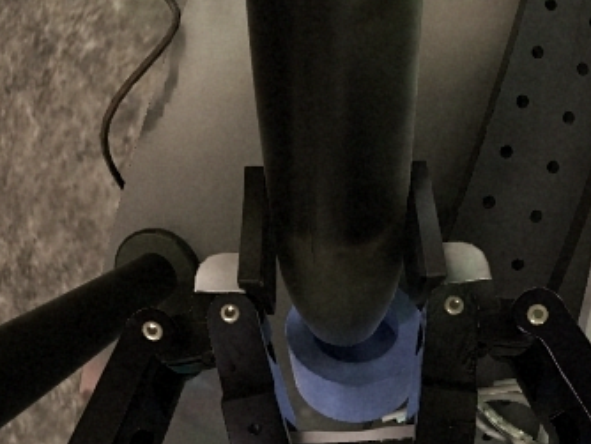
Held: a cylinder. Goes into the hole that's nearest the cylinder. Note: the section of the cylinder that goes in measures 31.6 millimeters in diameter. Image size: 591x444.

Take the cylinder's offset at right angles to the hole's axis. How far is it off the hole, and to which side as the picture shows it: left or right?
4.1 mm to the left
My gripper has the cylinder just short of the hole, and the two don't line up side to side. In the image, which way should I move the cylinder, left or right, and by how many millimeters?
Right, 4.1 mm
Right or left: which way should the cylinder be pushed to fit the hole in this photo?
It should be pushed to the right.
